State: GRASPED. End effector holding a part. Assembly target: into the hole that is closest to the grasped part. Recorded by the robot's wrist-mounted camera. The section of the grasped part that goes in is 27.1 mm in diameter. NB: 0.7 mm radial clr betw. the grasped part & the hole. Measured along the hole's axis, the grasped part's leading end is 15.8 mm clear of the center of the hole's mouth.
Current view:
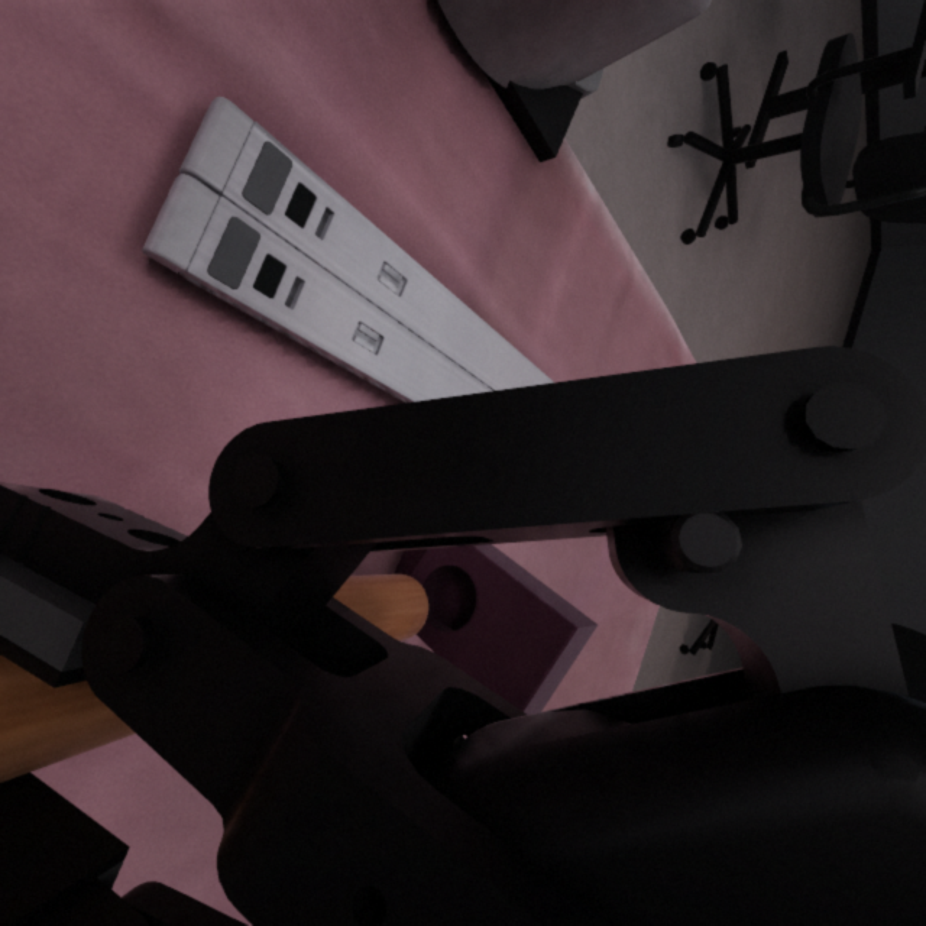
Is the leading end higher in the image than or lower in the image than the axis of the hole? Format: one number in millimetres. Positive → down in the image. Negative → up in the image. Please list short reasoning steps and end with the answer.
Leading end at (400, 606), hole at (447, 597)
Gap along the axis ≈ 15.8 mm
Pushed straight in, it lands at (420, 606)
Its miss has a component of 9.0 px down in the image
Scale that way ≈ 2.31 px/mm
Offset = 9.0 / 2.31 = 3.9 mm
Answer: 3.9
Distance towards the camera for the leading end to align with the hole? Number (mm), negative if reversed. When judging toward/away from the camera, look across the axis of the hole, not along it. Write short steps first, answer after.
Leading end at (400, 606), hole at (447, 597)
Gap along the axis ≈ 15.8 mm
Pushed straight in, it lands at (420, 606)
Its miss has a component of 27.4 px farther from the camera
Scale that way ≈ 1.91 px/mm
Offset = 27.4 / 1.91 = 14.3 mm
Answer: 14.3
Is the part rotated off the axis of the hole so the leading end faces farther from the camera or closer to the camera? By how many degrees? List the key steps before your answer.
Leading end at (400, 606)
30 mm back along its center line: (368, 611)
If it were straight, that would be at (354, 606)
The difference has a component of 13.2 px closer to the camera
At about 2.13 px/mm, that's 13.2 / 2.13 = 6.2 mm
Its back end leans asin(6.2 / 30) = 12° that way, so its leading end points farther from the camera
Answer: farther, 12°
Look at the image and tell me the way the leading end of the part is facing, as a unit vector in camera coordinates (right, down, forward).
[0.27, 0.22, 0.94]
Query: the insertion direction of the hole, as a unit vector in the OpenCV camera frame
[0.46, 0.25, 0.85]
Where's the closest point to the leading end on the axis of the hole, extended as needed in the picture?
(429, 597)
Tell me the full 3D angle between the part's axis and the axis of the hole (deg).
12°
